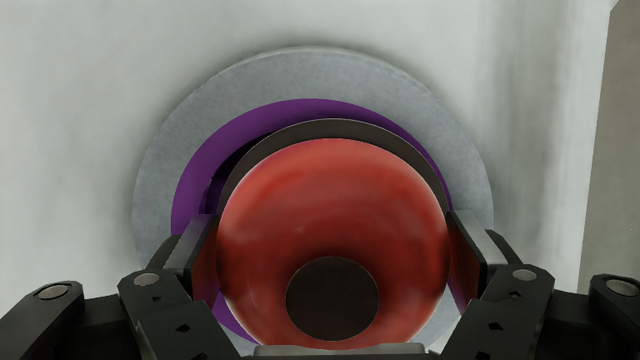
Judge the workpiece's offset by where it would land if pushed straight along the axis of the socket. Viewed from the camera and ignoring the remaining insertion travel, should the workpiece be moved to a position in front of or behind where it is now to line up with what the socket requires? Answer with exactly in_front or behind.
behind

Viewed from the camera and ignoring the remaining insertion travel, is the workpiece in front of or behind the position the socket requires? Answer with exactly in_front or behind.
in_front

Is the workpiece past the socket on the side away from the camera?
No

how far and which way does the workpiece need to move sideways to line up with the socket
6.5 mm left
